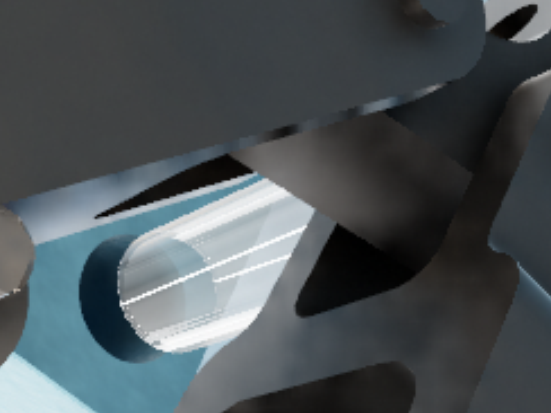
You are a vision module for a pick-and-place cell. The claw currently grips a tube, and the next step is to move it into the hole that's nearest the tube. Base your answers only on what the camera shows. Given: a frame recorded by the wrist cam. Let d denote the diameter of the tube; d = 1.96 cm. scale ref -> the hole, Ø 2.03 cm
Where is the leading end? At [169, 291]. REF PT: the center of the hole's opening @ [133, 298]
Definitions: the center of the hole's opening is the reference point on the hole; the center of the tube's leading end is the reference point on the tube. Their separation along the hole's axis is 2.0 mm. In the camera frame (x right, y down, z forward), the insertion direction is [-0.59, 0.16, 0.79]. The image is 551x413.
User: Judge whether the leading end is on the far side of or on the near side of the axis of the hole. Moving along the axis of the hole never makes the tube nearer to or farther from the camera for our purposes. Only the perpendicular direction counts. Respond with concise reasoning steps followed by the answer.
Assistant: Leading end at [169, 291], hole at [133, 298]
Gap along the axis ≈ 2.0 mm
Pushed straight in, it lands at [161, 293]
Its miss has a component of 28.5 px to the far side
Scale that way ≈ 5.11 px/mm
Offset = 28.5 / 5.11 = 5.6 mm
Final answer: far side
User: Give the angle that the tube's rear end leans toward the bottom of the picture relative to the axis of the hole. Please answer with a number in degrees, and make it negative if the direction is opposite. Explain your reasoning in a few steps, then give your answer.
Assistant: Leading end at [169, 291]
20 mm back along its center line: [246, 262]
If it were straight, that would be at [251, 270]
The difference has a component of 9.5 px toward the top of the picture
At about 6.91 px/mm, that's 9.5 / 6.91 = 1.4 mm
Its rear end leans asin(1.4 / 20) = 4° that way, so its leading end points toward the bottom of the picture
Final answer: -4
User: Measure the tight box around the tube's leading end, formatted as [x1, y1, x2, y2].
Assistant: [116, 230, 220, 352]
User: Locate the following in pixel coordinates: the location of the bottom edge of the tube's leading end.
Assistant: [187, 351]
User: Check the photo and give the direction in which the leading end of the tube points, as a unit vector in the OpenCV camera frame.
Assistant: [-0.55, 0.22, 0.81]
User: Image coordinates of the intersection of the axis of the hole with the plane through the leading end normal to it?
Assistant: [141, 296]
